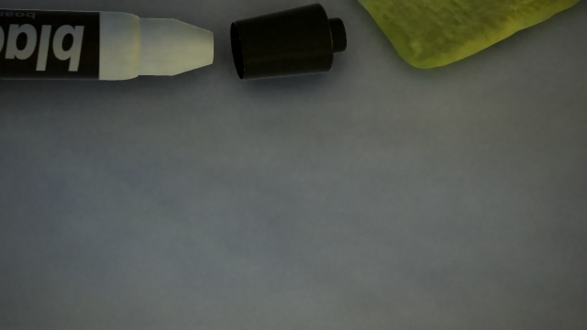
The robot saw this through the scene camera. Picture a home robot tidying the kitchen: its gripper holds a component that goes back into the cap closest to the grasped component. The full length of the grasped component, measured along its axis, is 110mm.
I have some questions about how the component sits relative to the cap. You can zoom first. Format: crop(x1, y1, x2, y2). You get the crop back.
crop(60, 0, 340, 280)
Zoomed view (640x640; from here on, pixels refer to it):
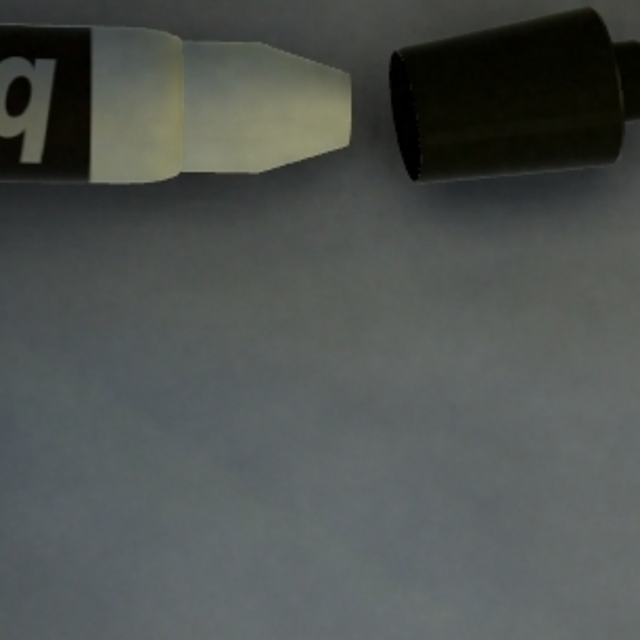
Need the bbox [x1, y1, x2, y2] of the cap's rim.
[391, 51, 422, 181]
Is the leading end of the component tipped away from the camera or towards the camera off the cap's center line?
towards
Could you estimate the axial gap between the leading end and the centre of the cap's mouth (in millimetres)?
6.5 mm
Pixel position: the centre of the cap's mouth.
(407, 116)
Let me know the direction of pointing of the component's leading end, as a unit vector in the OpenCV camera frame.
[0.99, 0.01, 0.14]
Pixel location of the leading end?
(348, 109)
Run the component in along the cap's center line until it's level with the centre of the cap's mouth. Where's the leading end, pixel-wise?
(405, 100)
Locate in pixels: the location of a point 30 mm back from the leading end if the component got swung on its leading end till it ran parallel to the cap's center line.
(81, 151)
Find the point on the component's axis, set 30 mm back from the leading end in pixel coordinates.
(76, 104)
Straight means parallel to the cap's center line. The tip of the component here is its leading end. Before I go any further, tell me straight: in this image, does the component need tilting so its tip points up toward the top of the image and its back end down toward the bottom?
Yes
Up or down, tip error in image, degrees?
Down 10.0°
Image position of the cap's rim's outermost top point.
(396, 51)
